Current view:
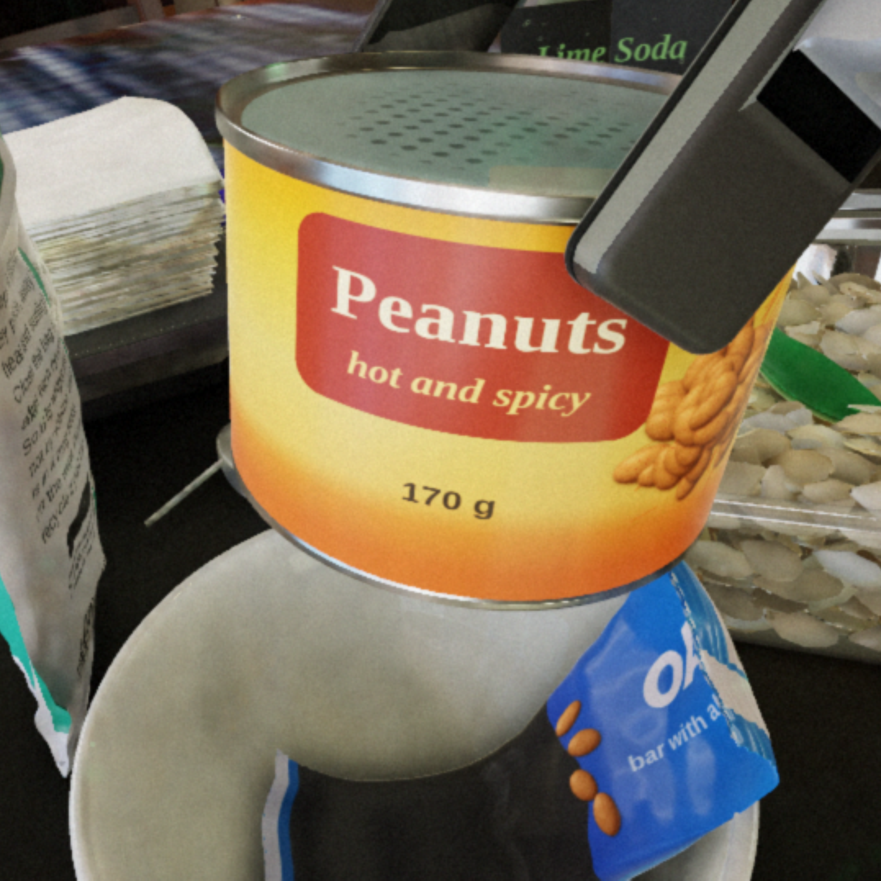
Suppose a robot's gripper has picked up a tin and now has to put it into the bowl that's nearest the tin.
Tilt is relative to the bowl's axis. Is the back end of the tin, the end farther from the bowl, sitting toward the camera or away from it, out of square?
Away from it

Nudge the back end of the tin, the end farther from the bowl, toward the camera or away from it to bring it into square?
Toward the camera

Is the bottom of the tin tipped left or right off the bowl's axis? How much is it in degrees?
left, 10°

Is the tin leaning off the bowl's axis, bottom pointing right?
no

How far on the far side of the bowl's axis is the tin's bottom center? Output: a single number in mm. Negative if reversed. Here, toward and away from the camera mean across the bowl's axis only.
29.6
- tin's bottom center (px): (463, 443)
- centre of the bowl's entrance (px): (394, 709)
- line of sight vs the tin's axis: 57°
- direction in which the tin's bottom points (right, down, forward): [-0.04, 0.85, 0.53]
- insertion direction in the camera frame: [0.13, 0.83, 0.55]
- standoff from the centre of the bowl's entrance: 35.2 mm
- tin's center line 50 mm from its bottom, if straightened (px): (449, 173)
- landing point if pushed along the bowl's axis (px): (470, 582)
